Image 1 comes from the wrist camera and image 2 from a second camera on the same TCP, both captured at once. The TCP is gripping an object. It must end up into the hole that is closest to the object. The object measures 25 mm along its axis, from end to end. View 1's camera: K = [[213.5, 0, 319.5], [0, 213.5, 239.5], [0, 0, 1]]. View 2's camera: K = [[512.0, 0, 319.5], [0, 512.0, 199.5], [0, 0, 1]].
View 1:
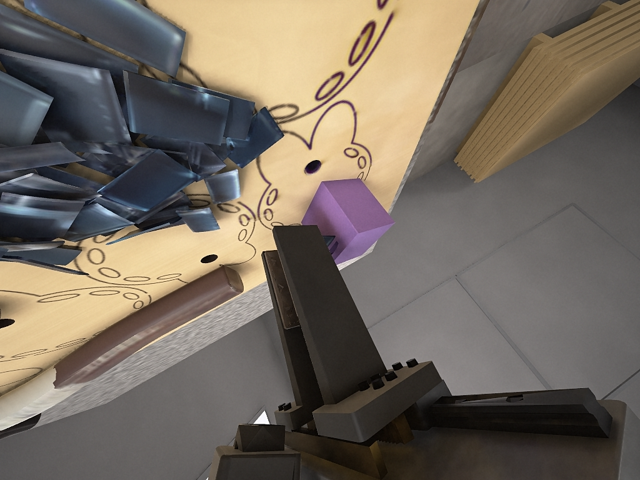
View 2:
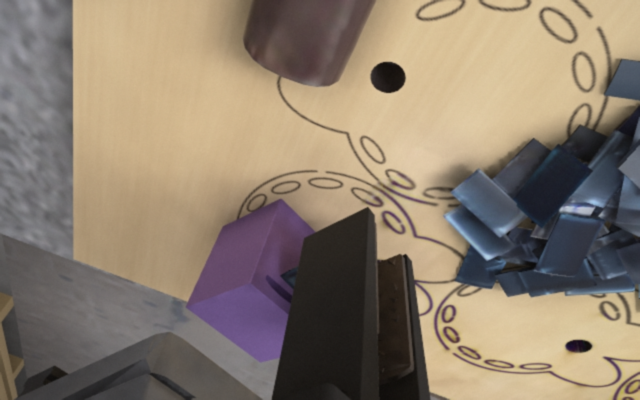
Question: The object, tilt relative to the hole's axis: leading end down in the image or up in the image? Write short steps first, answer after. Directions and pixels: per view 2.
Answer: Leading end at (293, 288)
10 mm back along its center line: (316, 276)
If it were straight, that would be at (314, 281)
The difference has a component of 4.2 px up in the image
At about 2.87 px/mm, that's 4.2 / 2.87 = 1.5 mm
Its tail end leans asin(1.5 / 10) = 9° that way, so its leading end points down in the image
Final answer: Down
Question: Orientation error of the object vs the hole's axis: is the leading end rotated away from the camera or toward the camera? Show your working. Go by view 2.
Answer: Leading end at (293, 288)
10 mm back along its center line: (316, 276)
If it were straight, that would be at (314, 281)
The difference has a component of 3.4 px away from the camera
At about 1.72 px/mm, that's 3.4 / 1.72 = 2.0 mm
Its tail end leans asin(2.0 / 10) = 12° that way, so its leading end points toward the camera
Final answer: Toward
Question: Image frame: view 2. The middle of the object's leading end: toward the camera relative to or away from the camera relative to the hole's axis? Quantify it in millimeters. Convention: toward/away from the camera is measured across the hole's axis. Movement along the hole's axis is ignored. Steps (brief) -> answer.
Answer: View 2: leading end at (293, 288), hole at (282, 292)
View 1: leading end at (330, 243), hole at (332, 250)
Let g be the gap along the axis, d the offset away from view 2's camera, and s the offset downward in view 2
s ≈ 0.0 mm
In view 2 it looks 4.3 mm out along the axis: 0.75 g + 0.66 d = 4.3
In view 1 it looks -4.8 mm across the axis (down is positive): -0.93 d + 0.36 s = -4.8
Solving: g = 1.2 mm, d = 5.2 mm
Final answer: Away, 5.2 mm
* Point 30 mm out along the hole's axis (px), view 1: (292, 263)
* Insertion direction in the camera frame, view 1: [0.79, -0.22, 0.57]
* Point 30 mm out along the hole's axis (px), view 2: (349, 269)
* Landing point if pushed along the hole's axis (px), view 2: (291, 289)
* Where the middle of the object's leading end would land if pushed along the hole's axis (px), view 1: (331, 242)
